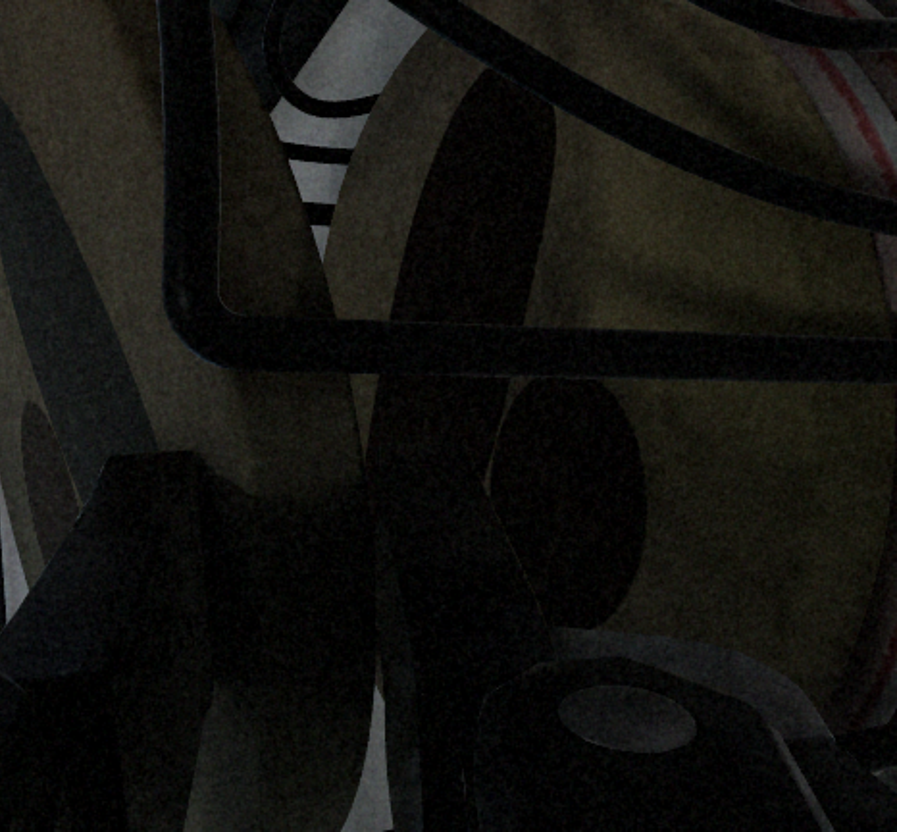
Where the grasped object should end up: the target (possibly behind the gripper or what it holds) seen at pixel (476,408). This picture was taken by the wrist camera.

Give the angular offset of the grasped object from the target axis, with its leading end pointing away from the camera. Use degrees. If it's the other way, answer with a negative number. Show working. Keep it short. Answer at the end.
If it were straight, the grasped object would be seen about 74° from end-on
It's seen about 73° from end-on
Its back end leans 74 - 73 = 1° closer to the camera, so its leading end points farther from the camera
Answer: 1
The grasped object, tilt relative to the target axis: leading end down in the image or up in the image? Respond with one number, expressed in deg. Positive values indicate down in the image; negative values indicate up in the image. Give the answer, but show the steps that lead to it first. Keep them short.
Leading end at [150, 411]
10 mm back along its center line: [63, 429]
If it were straight, that would be at [61, 414]
The difference has a component of 15.2 px down in the image
At about 9.28 px/mm, that's 15.2 / 9.28 = 1.6 mm
Its back end leans asin(1.6 / 10) = 9° that way, so its leading end points up in the image
Answer: -9
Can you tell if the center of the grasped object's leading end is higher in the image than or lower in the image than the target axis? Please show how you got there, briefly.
Leading end at [150, 411], target at [476, 408]
Gap along the axis ≈ 40.5 mm
Pushed straight on, it lands at [476, 401]
Its miss has a component of 7.2 px up in the image
Scale that way ≈ 8.37 px/mm
Offset = 7.2 / 8.37 = 0.9 mm
Answer: higher
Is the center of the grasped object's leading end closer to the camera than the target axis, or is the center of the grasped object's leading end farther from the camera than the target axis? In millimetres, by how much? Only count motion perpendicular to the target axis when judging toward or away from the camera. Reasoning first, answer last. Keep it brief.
Leading end at [150, 411], target at [476, 408]
Gap along the axis ≈ 40.5 mm
Pushed straight on, it lands at [476, 401]
Its miss has a component of 0.1 px closer to the camera
Scale that way ≈ 4.45 px/mm
Offset = 0.1 / 4.45 = 0.0 mm
Answer: 0.0 mm
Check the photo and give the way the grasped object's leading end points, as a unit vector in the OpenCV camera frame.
[0.93, -0.19, 0.30]
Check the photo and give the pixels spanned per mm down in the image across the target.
8.4
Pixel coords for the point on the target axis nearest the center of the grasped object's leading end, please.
[150, 419]
